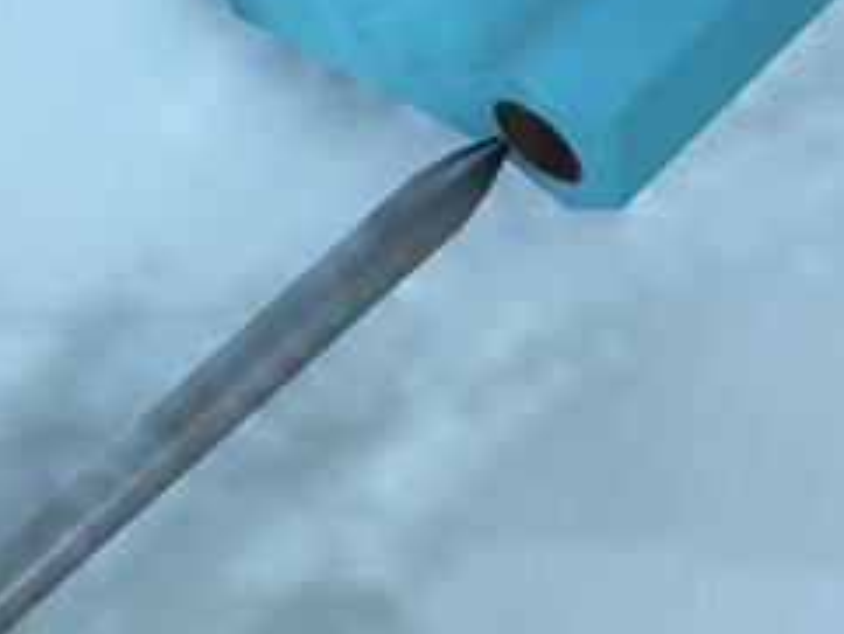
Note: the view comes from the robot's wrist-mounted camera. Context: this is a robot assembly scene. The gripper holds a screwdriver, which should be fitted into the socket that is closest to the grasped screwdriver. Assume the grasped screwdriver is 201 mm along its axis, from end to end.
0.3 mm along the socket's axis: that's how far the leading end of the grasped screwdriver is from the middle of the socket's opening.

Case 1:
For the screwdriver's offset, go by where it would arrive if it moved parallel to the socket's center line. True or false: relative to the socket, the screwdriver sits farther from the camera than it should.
True

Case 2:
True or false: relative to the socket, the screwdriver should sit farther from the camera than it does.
False
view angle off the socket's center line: 70 degrees
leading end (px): (503, 141)
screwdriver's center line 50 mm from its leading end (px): (65, 544)

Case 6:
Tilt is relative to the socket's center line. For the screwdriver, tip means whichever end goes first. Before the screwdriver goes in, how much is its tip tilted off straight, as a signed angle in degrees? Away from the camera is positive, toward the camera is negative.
-4°

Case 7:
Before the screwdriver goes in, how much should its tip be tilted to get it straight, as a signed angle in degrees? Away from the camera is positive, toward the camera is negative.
+4°
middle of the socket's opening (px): (537, 142)
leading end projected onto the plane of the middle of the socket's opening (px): (506, 139)

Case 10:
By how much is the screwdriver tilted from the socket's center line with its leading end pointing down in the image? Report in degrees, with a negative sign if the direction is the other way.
2

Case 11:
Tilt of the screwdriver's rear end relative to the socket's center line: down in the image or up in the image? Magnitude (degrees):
up, 2 degrees
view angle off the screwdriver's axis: 74 degrees
